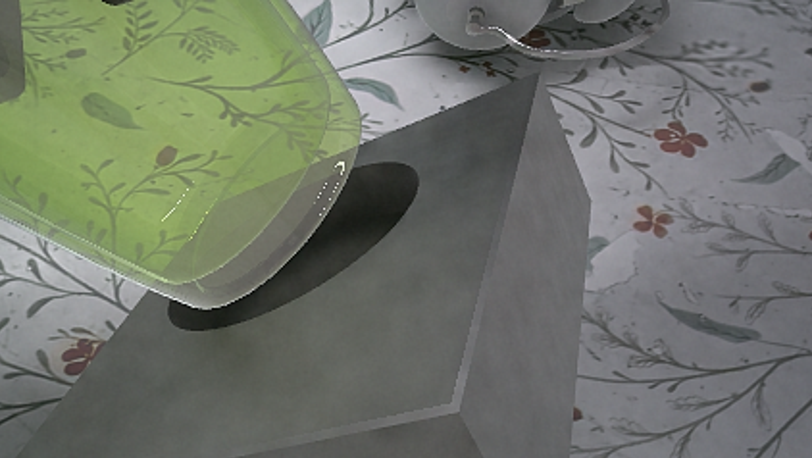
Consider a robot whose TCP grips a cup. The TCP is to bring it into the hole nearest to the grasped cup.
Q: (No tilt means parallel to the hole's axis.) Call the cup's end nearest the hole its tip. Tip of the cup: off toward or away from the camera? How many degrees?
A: Away, 8°
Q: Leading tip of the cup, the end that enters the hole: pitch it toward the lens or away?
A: Toward the lens
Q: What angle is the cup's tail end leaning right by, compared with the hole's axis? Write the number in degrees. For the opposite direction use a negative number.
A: -18
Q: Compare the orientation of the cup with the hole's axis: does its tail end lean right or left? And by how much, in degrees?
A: 18° left
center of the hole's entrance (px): (288, 240)
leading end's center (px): (268, 202)
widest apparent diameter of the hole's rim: 286 px
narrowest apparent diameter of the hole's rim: 94 px
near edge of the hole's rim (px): (316, 287)
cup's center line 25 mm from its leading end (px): (187, 135)
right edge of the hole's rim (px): (411, 166)
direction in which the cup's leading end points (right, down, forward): [0.70, 0.51, 0.51]
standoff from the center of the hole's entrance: 11 mm
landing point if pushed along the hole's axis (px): (290, 239)
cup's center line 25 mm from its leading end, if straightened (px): (213, 109)
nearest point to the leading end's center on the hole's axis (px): (266, 204)
